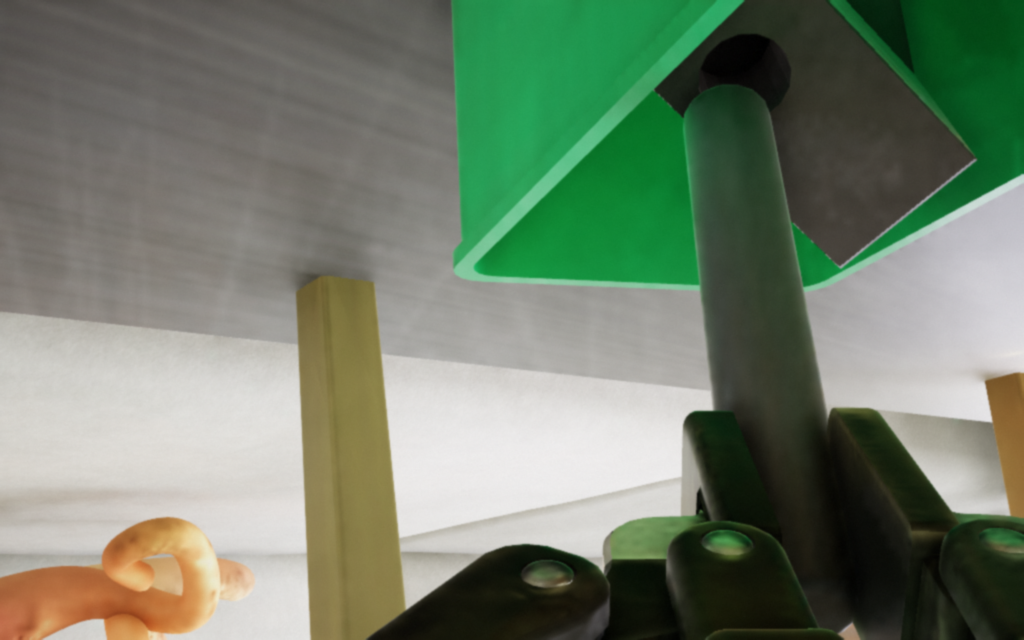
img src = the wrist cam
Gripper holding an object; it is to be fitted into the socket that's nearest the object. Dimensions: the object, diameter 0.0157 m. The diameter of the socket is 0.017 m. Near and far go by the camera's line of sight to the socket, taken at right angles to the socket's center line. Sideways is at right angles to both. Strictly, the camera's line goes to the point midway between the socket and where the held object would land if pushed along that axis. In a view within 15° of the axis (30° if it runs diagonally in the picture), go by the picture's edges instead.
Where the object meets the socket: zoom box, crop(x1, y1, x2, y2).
crop(570, 0, 1010, 440)
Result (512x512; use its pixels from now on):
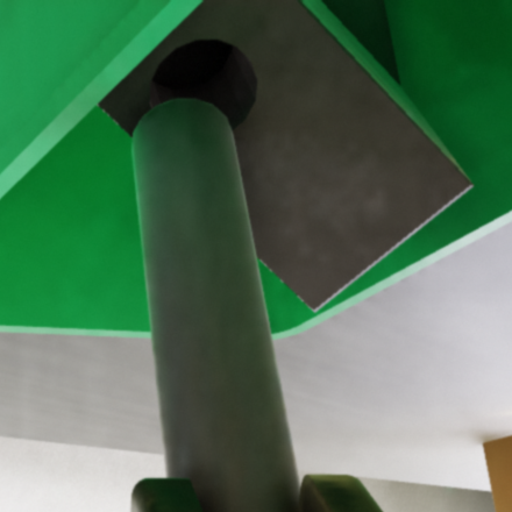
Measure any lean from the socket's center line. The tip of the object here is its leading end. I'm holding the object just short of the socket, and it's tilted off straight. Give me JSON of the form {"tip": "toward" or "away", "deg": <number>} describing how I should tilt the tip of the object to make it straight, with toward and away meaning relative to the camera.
{"tip": "away", "deg": 12.5}
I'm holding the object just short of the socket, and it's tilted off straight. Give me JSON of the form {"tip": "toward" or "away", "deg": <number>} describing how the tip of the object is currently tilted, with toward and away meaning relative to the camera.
{"tip": "toward", "deg": 12.5}
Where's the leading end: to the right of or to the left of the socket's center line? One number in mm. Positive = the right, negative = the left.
-5.6
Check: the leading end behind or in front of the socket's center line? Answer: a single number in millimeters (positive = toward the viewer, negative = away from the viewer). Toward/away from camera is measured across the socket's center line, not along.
-3.2
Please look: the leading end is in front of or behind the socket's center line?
Behind
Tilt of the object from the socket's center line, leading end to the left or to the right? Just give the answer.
Right
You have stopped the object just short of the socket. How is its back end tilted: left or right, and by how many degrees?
Left, 6.2°
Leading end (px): [180, 135]
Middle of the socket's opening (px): [203, 91]
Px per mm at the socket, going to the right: 6.4
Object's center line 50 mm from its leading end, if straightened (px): [229, 281]
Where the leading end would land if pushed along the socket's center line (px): [176, 121]
